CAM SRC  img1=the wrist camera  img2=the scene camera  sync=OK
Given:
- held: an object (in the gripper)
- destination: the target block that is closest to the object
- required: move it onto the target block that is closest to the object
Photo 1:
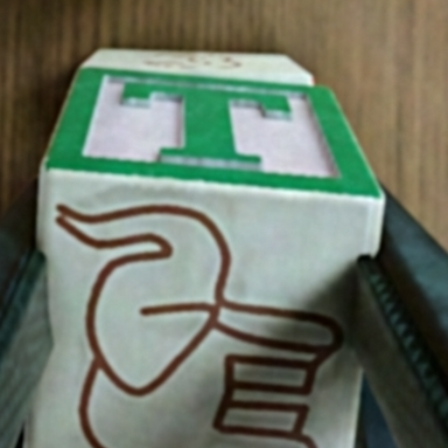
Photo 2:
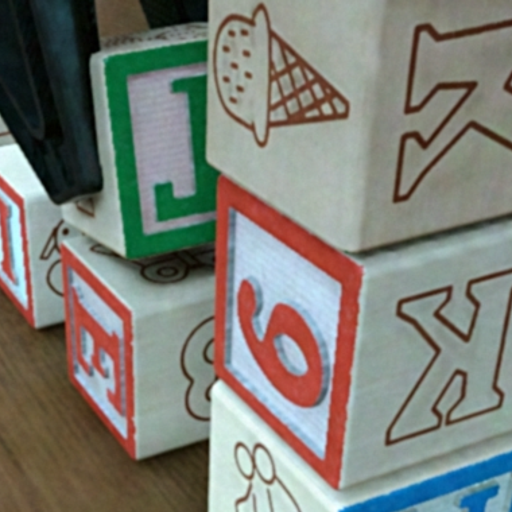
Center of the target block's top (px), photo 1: x=191, y=191
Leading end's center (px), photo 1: x=193, y=195
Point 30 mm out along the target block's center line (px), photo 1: x=196, y=269
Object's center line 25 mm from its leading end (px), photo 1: x=196, y=314
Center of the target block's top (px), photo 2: x=173, y=252
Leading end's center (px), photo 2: x=175, y=224
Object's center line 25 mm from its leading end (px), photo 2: x=159, y=68
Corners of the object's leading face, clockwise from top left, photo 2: x=63, y=225, x=215, y=193, x=300, y=223, x=125, y=263
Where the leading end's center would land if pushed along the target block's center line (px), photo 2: x=175, y=254
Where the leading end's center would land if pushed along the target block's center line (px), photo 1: x=192, y=184

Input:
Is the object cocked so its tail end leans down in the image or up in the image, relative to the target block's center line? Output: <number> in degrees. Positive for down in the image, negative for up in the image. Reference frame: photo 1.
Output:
11

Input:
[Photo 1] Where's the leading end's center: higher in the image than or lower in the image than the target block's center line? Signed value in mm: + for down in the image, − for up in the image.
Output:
-0.8

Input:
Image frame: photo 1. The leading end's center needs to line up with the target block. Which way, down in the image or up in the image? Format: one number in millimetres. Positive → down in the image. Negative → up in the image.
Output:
0.8

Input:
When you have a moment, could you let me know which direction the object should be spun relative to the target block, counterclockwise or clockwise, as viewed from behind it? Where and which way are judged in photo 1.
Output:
Counterclockwise

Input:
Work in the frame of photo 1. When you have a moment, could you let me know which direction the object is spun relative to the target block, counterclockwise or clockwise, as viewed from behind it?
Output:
Clockwise

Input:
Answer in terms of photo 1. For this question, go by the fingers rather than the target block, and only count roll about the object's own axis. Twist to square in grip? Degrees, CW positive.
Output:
-6°

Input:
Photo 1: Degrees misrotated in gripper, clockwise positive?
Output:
+6°
